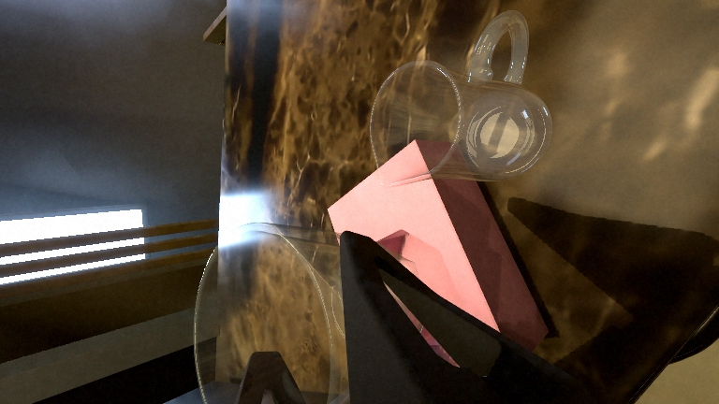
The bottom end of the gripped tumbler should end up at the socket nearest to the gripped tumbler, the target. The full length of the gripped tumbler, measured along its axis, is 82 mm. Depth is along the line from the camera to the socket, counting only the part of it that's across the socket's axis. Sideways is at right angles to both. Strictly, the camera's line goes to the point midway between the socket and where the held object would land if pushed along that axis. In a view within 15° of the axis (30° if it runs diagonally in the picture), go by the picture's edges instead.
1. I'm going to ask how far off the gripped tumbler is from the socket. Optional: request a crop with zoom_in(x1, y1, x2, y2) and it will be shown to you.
zoom_in(150, 54, 500, 404)
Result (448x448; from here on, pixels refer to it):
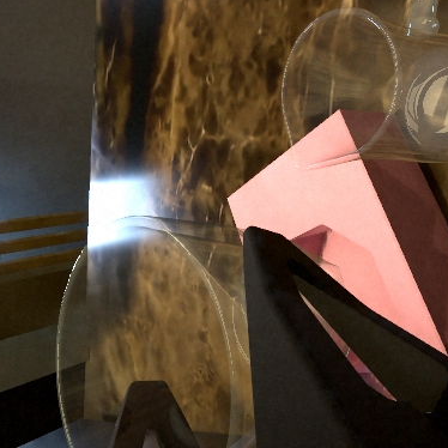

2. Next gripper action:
Tilt the gripped tumbler's back end 4° toward the bottom of the picture and 16° away from the viewer, pivoting on its leading end. Shift the gripped tumbler 4.0 mm away from the viewer. Then slide it straight in.

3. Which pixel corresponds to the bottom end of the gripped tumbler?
(293,313)

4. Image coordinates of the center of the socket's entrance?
(328,299)

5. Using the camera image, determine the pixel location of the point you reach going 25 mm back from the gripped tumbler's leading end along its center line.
(258,324)

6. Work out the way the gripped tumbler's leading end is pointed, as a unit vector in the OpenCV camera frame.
[0.60, 0.10, 0.79]

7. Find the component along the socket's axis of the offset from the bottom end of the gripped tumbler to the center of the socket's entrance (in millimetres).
27.3

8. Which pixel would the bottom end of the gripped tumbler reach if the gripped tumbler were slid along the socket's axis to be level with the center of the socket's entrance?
(333,296)
